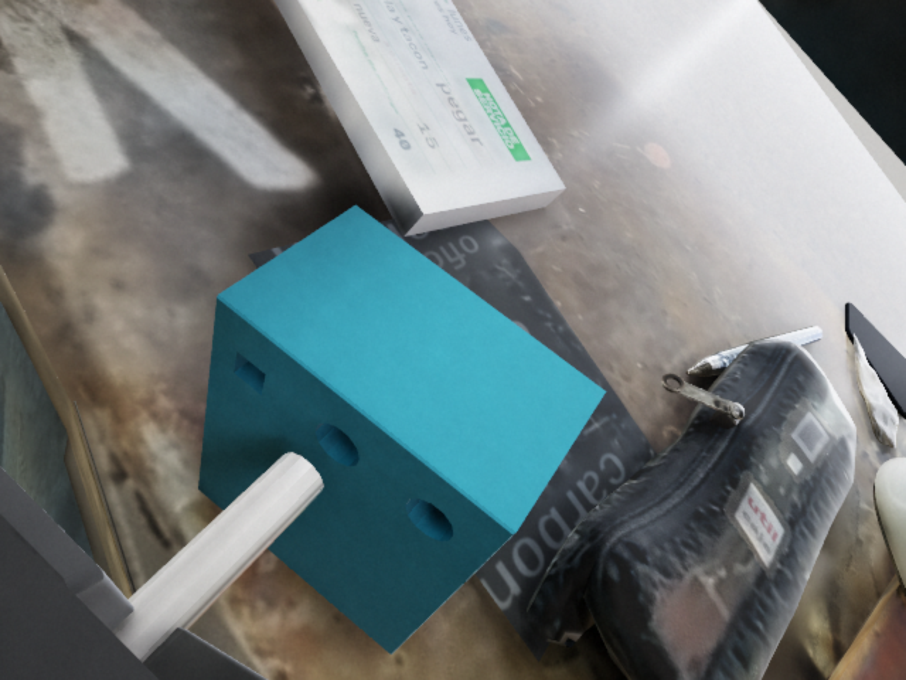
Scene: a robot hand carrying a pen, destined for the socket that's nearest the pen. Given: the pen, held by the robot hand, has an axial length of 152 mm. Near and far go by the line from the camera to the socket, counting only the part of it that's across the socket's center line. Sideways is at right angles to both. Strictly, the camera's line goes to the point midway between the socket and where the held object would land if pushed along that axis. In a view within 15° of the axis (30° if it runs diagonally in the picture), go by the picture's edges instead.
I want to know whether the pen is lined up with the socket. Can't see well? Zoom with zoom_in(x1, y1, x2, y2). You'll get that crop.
zoom_in(160, 340, 440, 620)
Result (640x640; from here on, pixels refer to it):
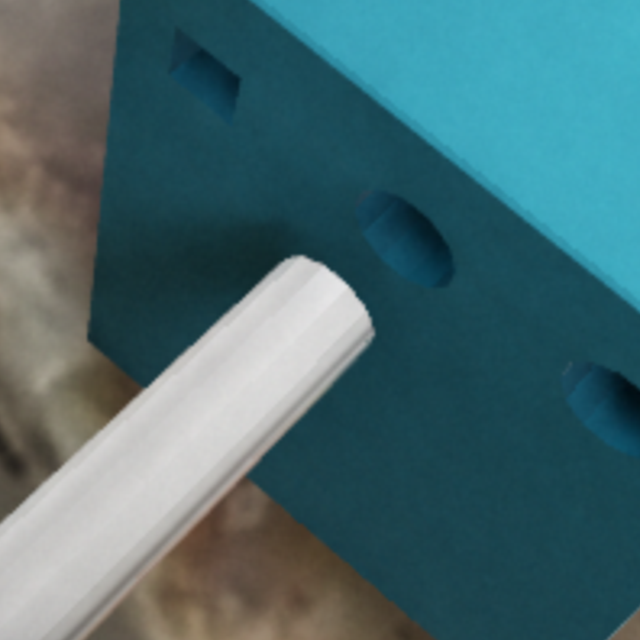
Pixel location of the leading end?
[327, 302]
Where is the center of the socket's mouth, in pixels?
[404, 239]
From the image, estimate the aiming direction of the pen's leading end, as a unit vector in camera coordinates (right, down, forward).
[0.54, -0.54, 0.65]
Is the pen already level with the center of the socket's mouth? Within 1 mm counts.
No
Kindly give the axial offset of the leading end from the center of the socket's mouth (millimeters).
7.6 mm
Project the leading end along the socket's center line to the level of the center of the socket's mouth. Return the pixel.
[386, 244]
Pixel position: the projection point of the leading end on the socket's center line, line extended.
[345, 298]
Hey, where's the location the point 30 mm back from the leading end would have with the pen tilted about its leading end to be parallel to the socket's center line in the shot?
[46, 582]
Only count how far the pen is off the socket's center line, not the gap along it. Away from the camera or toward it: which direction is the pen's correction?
Toward the camera.
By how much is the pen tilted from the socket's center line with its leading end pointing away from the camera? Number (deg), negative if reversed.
-1
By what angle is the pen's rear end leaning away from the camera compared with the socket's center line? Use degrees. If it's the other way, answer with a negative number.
+1
